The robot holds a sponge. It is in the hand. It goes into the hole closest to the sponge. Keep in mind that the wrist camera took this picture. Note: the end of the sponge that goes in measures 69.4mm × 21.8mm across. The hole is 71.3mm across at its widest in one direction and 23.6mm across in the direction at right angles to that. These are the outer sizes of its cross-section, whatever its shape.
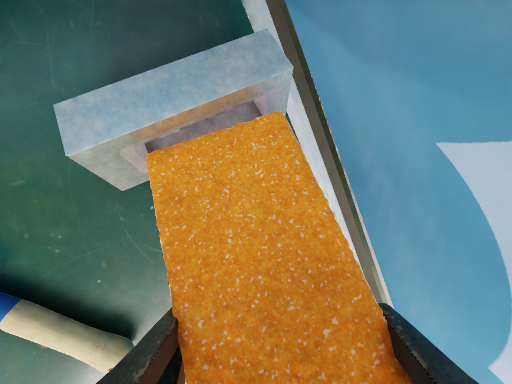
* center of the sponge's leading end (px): (218, 141)
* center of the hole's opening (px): (207, 132)
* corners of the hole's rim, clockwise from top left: (131, 147), (268, 93), (267, 121), (152, 168)
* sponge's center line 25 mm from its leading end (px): (232, 183)
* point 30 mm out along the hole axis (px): (230, 180)
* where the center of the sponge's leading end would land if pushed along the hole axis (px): (212, 128)
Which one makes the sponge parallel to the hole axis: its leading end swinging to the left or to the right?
left
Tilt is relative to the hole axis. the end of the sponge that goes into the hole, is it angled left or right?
right
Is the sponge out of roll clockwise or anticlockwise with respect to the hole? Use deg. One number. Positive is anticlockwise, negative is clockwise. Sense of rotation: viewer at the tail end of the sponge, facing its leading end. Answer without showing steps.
2
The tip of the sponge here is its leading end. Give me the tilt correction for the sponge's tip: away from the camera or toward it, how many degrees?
Toward the camera, 5°
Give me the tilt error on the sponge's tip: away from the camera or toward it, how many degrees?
Away from the camera, 5°
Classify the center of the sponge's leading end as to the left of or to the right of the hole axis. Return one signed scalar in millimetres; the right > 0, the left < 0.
3.2
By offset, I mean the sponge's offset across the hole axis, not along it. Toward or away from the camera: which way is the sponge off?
Toward the camera
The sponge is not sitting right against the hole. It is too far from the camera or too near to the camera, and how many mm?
Too near to the camera, by 2.2 mm.
